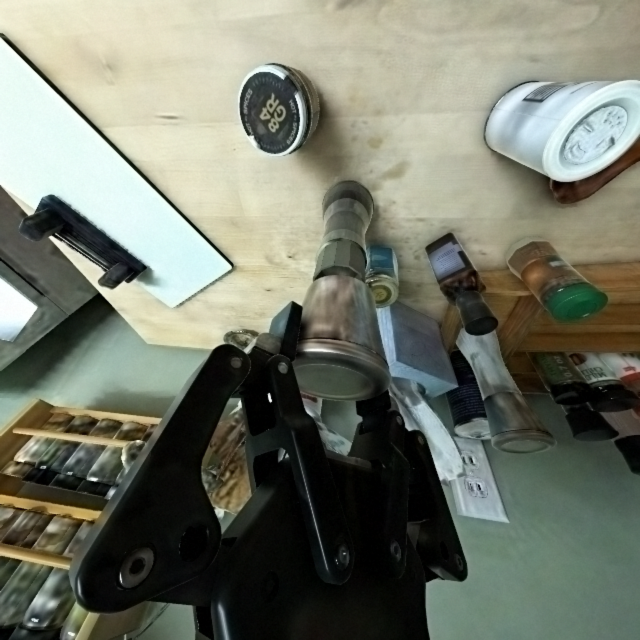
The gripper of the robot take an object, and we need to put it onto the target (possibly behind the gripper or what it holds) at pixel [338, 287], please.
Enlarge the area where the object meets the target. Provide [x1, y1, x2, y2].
[250, 180, 470, 400]
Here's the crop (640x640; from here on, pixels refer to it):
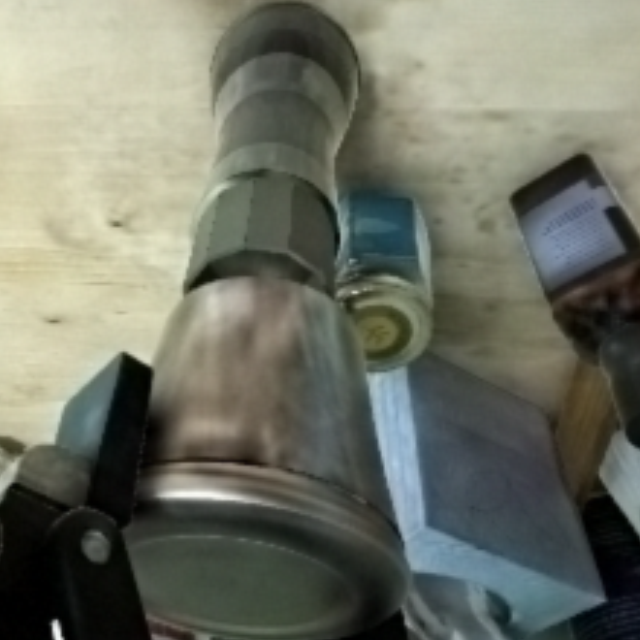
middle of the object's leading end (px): (261, 349)
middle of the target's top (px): (256, 311)
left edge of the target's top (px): (179, 304)
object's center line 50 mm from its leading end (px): (239, 537)
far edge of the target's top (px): (251, 369)
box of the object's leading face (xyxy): [163, 273, 364, 410]
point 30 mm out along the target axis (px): (248, 386)
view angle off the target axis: 38°
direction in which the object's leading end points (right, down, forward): [0.14, -0.79, 0.59]
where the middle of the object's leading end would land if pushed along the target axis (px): (267, 290)
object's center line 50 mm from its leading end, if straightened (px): (244, 521)

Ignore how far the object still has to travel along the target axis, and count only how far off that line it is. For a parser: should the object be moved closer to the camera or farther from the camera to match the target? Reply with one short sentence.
It should be moved farther from the camera.

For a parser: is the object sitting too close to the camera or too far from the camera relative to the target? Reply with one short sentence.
It is too close to the camera.

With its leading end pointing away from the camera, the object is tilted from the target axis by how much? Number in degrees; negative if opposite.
-7

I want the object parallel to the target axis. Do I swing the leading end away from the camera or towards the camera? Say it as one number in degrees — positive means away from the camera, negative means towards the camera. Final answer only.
7
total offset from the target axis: 8 mm
